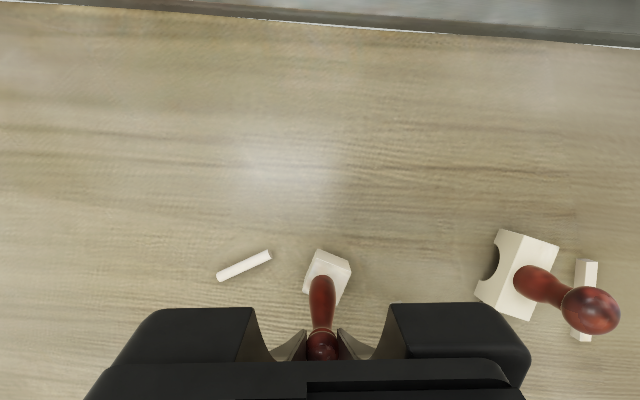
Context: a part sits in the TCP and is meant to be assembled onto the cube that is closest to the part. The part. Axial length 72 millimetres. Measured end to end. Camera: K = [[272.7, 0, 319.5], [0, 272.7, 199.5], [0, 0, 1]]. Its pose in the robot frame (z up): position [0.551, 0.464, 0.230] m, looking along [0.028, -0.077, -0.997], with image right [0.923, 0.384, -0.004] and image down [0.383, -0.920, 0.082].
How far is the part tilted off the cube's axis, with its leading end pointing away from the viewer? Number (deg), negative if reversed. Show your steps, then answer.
If it were straight, the part would be seen about 22° from end-on
It's seen about 31° from end-on
Its back end leans 31 - 22 = 9° away from the viewer, so its leading end points toward the viewer
Final answer: -9

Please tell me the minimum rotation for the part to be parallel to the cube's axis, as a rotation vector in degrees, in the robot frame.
[-8, -3, 0]

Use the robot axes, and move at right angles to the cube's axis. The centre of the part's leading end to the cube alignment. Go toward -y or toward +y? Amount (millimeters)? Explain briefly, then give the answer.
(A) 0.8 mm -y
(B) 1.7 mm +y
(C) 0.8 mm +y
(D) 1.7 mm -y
Move to the right ≈ 3.3 mm, along [0.91, 0.41, 0.00]
Move away from the viewer ≈ -0.4 mm, along [0.41, -0.91, 0.00]
y: 3.3 × 0.41 + -0.4 × -0.91 = 1.7 mm
Final answer: B

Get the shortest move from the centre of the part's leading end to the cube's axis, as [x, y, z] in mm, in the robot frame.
[2.9, 1.8, 0.0]

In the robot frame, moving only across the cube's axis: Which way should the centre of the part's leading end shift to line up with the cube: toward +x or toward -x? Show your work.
Move to the right ≈ 3.3 mm, along [0.91, 0.41, 0.00]
Move away from the viewer ≈ -0.4 mm, along [0.41, -0.91, 0.00]
x: 3.3 × 0.91 + -0.4 × 0.41 = 2.8 mm
Final answer: +x

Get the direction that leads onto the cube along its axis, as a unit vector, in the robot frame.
[0.00, 0.00, -1.00]
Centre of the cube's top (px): (326, 282)
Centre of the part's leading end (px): (322, 285)
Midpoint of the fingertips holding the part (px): (320, 335)
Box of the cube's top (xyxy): [301, 257, 352, 307]
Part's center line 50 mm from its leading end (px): (322, 332)
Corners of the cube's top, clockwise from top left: (316, 257), (352, 272), (337, 307), (301, 292)
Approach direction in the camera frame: [0.00, -0.08, 1.00]
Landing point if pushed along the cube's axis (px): (322, 283)
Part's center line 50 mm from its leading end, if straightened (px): (322, 320)
